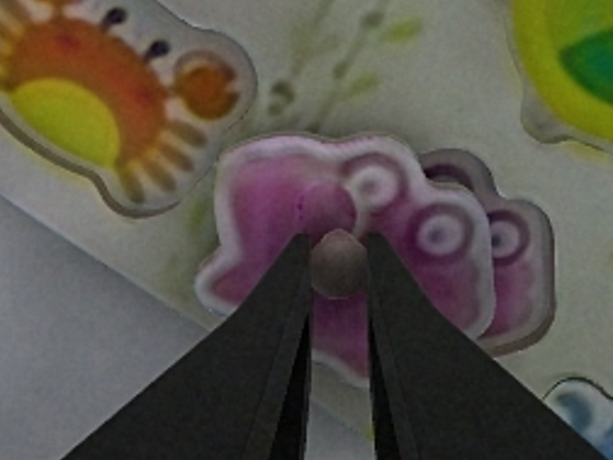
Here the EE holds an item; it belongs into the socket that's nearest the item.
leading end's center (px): [348, 252]
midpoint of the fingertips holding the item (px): [339, 257]
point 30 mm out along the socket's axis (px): [445, 359]
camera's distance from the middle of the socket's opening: 13.2 cm
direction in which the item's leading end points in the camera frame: [-0.03, -0.29, 0.96]
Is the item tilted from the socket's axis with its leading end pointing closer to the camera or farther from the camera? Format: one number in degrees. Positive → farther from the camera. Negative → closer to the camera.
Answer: 0
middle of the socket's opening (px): [420, 265]
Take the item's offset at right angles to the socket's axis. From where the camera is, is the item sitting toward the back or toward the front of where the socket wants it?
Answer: front
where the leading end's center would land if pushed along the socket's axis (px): [348, 244]
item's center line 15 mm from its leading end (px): [350, 293]
